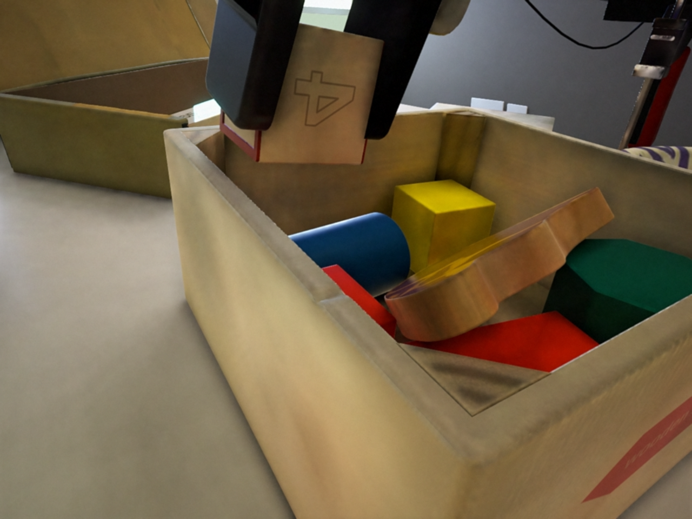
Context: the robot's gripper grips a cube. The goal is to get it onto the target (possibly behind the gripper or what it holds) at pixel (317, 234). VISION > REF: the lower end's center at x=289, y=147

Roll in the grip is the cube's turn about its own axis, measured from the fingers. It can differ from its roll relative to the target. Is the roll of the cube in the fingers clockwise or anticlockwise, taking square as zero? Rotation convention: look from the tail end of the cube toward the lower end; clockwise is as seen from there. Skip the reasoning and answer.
Clockwise

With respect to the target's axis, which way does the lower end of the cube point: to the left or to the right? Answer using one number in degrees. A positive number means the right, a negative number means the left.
-7.2

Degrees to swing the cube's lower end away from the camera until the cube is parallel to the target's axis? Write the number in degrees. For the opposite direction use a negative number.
2.1

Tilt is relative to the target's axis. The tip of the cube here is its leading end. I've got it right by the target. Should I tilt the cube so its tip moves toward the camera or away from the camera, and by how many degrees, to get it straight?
Tip away from the camera, 2.1°

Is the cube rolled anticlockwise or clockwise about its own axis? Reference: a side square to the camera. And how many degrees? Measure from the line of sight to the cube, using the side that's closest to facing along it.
26.4 deg anticlockwise

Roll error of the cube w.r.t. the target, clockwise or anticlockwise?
Clockwise

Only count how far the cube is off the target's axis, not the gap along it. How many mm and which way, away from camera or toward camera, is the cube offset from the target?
9.8 mm toward the camera.

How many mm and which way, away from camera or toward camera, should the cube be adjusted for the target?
9.8 mm away from the camera.

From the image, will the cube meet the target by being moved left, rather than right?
No

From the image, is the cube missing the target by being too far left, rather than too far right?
Yes
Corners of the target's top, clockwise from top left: x=219, y=251, x=377, y=209, x=398, y=220, x=236, y=267
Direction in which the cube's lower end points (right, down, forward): [-0.18, 0.88, 0.45]
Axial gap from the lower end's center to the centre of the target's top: 30.6 mm
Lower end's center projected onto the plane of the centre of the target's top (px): x=289, y=248
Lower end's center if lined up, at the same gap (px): x=320, y=138
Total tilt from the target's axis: 7.5 deg
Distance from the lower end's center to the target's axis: 12.9 mm
